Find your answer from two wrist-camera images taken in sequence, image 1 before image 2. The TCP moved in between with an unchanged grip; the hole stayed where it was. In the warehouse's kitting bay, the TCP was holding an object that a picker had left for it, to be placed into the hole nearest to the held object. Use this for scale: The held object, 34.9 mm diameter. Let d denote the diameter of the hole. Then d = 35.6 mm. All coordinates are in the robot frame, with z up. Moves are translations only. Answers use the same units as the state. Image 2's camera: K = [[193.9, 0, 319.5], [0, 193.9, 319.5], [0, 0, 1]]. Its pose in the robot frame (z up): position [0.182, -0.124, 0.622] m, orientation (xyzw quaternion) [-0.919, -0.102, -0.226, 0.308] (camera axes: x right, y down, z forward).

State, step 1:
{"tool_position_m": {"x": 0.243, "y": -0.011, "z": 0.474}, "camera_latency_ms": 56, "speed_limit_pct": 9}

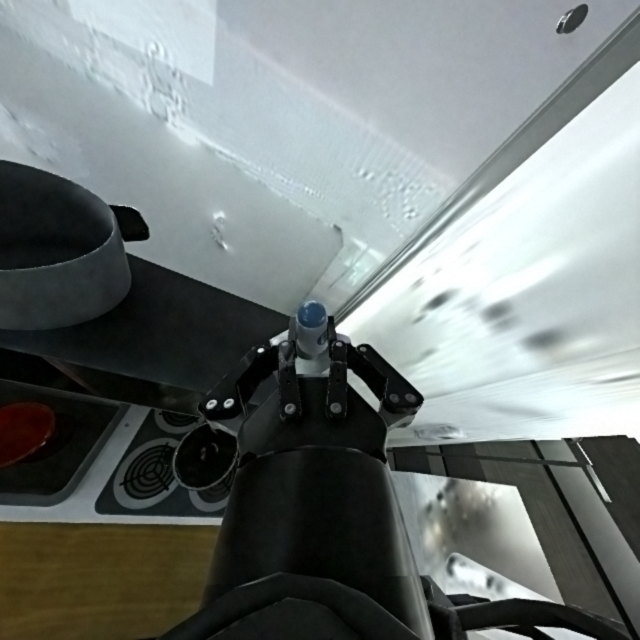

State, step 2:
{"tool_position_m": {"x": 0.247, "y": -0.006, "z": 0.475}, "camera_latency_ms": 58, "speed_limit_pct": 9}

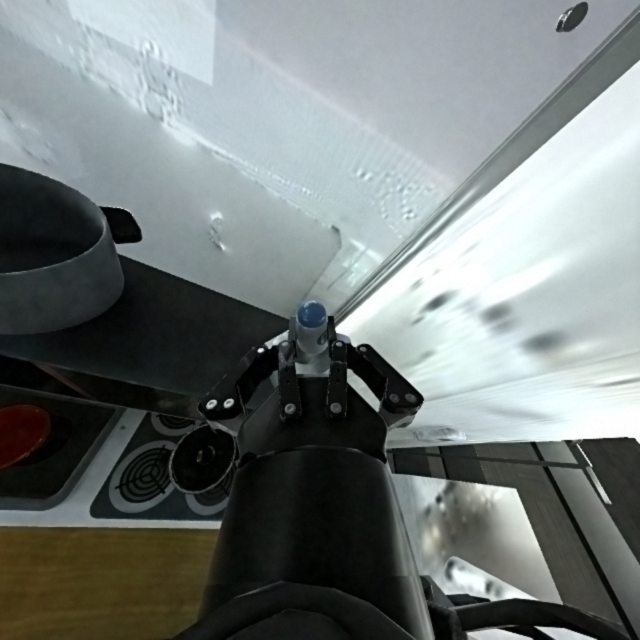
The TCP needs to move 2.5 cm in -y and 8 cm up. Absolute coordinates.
{"x": 0.247, "y": -0.031, "z": 0.555}

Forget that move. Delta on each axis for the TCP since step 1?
{"x": 0.004, "y": 0.005, "z": 0.001}
